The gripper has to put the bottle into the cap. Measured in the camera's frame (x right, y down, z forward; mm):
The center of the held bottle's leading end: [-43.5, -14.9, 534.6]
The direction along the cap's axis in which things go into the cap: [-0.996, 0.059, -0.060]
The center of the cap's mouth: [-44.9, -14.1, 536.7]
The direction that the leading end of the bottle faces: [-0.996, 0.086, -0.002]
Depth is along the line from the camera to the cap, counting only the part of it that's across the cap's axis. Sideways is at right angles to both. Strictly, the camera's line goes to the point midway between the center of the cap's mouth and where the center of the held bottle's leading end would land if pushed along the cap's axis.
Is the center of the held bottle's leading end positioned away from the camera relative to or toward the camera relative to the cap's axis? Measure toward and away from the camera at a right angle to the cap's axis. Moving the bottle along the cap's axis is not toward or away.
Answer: toward
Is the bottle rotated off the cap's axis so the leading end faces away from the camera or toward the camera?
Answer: away
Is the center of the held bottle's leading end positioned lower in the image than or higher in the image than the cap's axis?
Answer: higher
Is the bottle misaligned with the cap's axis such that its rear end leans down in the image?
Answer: no
